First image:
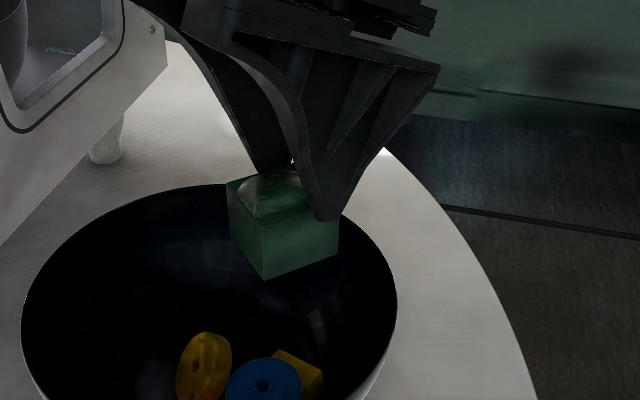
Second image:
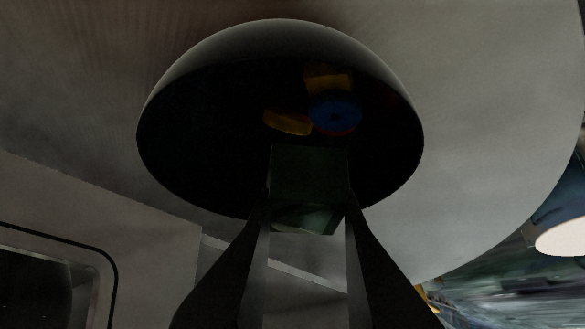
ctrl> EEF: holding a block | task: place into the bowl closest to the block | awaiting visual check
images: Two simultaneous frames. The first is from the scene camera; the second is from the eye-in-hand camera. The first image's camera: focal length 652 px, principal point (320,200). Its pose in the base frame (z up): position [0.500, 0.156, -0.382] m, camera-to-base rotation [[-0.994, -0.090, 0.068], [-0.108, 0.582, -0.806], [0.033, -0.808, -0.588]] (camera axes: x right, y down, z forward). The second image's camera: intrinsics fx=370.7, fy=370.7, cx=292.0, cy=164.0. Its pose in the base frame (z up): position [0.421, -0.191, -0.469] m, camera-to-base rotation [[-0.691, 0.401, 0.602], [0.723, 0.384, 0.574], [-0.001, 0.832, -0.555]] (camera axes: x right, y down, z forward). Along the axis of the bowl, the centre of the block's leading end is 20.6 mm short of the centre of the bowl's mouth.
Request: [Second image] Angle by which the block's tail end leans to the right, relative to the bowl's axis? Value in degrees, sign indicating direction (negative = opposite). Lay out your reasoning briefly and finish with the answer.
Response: Leading end at (303,166)
30 mm back along its center line: (304,218)
If it were straight, that would be at (304,218)
The difference has a component of 0.5 px to the left
At about 2.07 px/mm, that's 0.5 / 2.07 = 0.2 mm
Its tail end leans asin(0.2 / 30) = 0° that way
Answer: 0

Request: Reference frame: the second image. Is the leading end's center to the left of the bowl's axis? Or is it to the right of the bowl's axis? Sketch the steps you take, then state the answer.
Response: Leading end at (303,166), bowl at (281,165)
Gap along the axis ≈ 20.6 mm
Pushed straight in, it lands at (303,135)
Its miss has a component of 21.7 px to the right
Scale that way ≈ 1.69 px/mm
Offset = 21.7 / 1.69 = 12.8 mm
Answer: Right

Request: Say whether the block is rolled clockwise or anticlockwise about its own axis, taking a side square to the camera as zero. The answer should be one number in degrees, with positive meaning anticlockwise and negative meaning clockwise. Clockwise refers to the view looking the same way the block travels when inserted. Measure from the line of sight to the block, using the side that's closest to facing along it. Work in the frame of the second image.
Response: -9

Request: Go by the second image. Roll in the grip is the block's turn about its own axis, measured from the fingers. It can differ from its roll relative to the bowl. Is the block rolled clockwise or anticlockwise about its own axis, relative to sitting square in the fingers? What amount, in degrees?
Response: Clockwise, 10°

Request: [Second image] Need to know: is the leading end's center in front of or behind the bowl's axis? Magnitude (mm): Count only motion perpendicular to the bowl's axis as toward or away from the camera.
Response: In front, 30.0 mm

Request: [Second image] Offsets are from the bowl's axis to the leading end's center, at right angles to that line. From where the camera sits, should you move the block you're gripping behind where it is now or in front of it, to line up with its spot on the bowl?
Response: Behind
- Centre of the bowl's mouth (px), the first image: (215,287)
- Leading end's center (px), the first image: (283,244)
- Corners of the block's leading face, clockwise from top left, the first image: (229,234), (300,211), (338,254), (263,282)
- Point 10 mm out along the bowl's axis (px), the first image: (213,271)
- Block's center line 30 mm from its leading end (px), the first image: (281,191)
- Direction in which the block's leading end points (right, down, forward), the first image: [-0.02, 0.81, 0.59]
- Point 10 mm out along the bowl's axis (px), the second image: (281,178)
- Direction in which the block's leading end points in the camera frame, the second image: [0.01, -0.84, 0.54]
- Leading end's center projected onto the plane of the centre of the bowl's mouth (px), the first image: (283,277)

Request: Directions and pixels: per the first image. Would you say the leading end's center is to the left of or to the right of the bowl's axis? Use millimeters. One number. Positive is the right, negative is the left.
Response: 32.4

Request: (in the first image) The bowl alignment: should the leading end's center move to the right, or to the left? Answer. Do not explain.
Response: Left
